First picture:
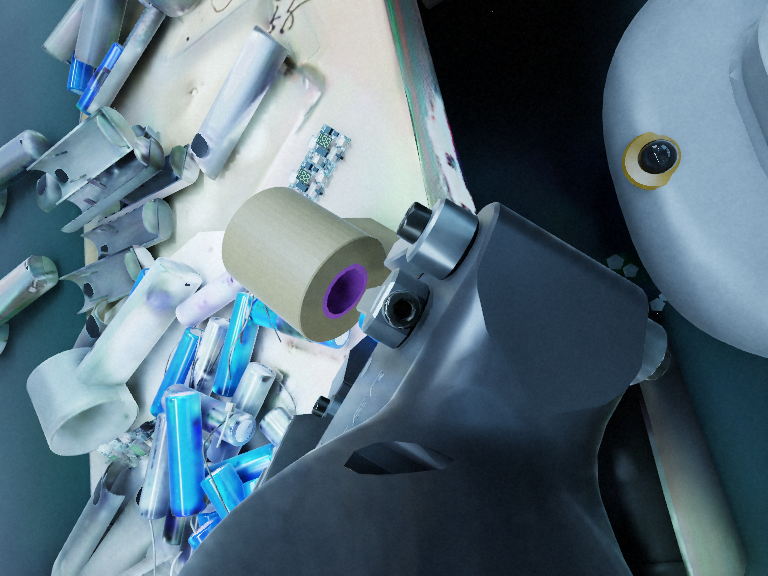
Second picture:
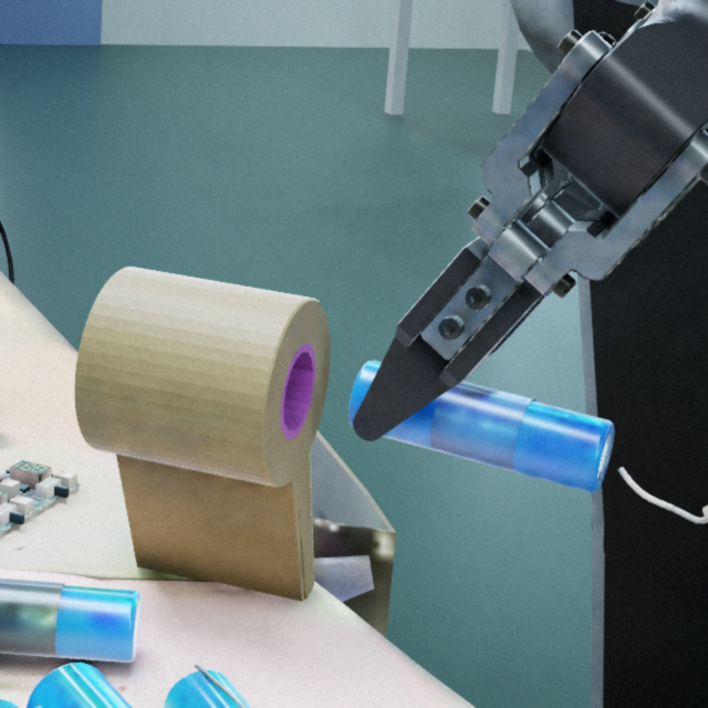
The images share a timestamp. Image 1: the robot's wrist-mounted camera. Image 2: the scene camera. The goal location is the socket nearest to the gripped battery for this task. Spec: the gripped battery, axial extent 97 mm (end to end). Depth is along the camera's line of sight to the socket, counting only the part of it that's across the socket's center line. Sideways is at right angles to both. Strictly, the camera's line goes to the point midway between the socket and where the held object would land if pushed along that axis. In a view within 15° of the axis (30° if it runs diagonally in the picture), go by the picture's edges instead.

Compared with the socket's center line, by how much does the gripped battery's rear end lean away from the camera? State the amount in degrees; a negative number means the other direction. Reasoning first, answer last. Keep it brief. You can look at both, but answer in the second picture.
If it were straight, the gripped battery would be seen about 74° from end-on
It's seen about 73° from end-on
Its rear end leans 74 - 73 = 1° nearer to the camera, so its leading end points further from the camera
Answer: -1
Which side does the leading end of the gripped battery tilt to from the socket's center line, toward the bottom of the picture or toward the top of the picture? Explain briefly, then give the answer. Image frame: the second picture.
Leading end at [360, 393]
50 mm back along its center line: [550, 443]
If it were straight, that would be at [554, 430]
The difference has a component of 13.8 px toward the bottom of the picture
At about 4.1 px/mm, that's 13.8 / 4.1 = 3.4 mm
Its rear end leans asin(3.4 / 50) = 4° that way, so its leading end points toward the top of the picture
Answer: Up
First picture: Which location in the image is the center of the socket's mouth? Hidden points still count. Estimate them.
[346, 291]
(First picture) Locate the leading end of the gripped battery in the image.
[373, 309]
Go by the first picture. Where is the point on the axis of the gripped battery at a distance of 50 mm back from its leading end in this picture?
[481, 389]
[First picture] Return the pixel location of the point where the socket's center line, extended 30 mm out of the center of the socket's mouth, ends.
[402, 330]
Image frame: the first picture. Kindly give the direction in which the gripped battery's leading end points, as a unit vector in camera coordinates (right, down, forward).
[-0.74, -0.53, 0.42]
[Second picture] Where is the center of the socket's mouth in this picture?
[298, 393]
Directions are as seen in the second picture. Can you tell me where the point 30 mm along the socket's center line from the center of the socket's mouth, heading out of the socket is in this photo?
[410, 414]
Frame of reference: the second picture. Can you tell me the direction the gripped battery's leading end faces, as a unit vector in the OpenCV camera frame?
[-0.92, -0.24, 0.30]
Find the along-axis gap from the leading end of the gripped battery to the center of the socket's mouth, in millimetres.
16.2 mm
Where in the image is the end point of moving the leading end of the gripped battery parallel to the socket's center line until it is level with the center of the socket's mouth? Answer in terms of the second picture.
[300, 382]
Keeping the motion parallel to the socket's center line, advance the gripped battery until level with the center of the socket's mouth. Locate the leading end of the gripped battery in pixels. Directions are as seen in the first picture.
[344, 288]
